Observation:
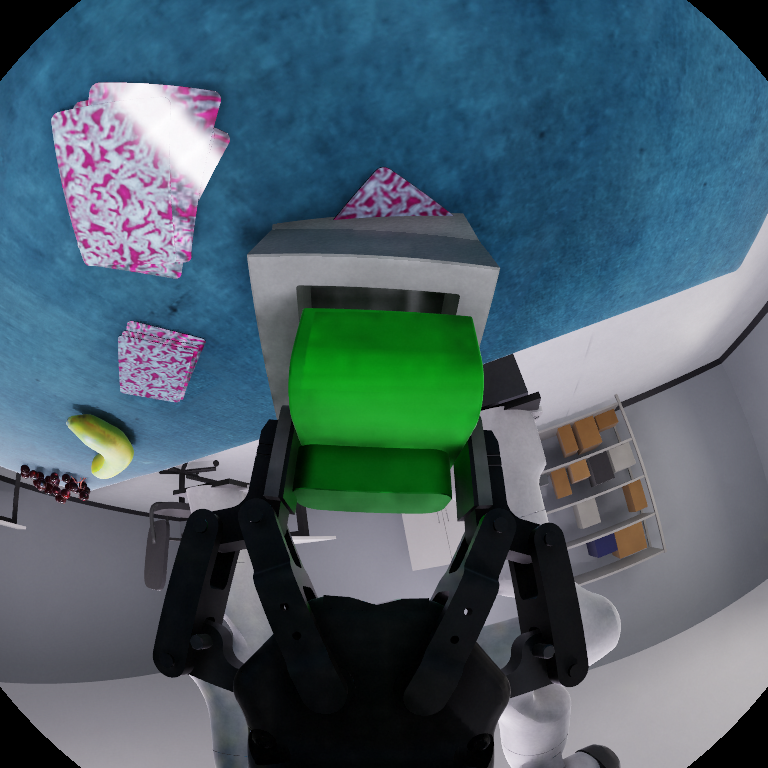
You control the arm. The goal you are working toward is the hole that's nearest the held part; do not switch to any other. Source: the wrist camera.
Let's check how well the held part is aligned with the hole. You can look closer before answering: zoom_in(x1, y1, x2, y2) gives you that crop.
zoom_in(200, 220, 540, 560)
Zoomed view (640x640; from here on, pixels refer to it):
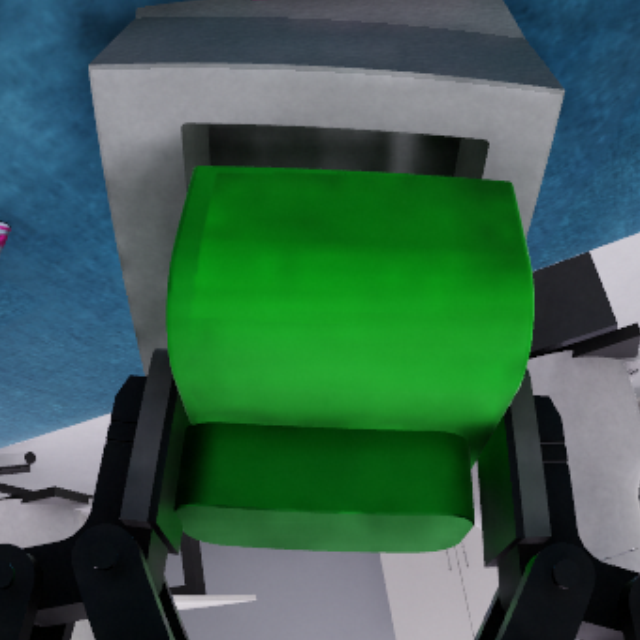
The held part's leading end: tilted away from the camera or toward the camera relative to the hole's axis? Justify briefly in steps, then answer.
If it were straight, the held part would be seen about 39° from end-on
It's seen about 51° from end-on
Its back end leans 51 - 39 = 12° away from the camera, so its leading end points toward the camera
Answer: toward
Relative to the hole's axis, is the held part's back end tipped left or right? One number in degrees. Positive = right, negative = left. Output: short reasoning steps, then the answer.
Leading end at x=346, y=275
50 mm back along its center line: x=341, y=490
If it were straight, that would be at x=345, y=464
The difference has a component of 2.7 px left
At about 5.74 px/mm, that's 2.7 / 5.74 = 0.5 mm
Its back end leans asin(0.5 / 50) = 1° that way, so its leading end points right
Answer: -1
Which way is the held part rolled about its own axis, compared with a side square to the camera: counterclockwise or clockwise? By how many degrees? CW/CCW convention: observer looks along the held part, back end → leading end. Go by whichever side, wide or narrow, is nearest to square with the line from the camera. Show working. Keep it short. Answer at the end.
Across its leading end, its midline runs from x=210, y=269 to x=480, y=281
Square to the camera, that would run from x=211, y=272 to x=481, y=278
So it's rolled about 2° clockwise
Answer: clockwise, 2 deg
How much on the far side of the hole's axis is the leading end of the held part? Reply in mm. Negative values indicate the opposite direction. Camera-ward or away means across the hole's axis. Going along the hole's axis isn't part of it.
-0.5
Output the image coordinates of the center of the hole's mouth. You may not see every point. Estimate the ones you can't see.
x=328, y=256
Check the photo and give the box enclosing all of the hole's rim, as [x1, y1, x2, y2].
[180, 122, 490, 360]
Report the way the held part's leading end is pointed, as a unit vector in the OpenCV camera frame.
[0.02, -0.81, 0.59]
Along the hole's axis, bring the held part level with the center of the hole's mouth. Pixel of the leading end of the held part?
x=346, y=255
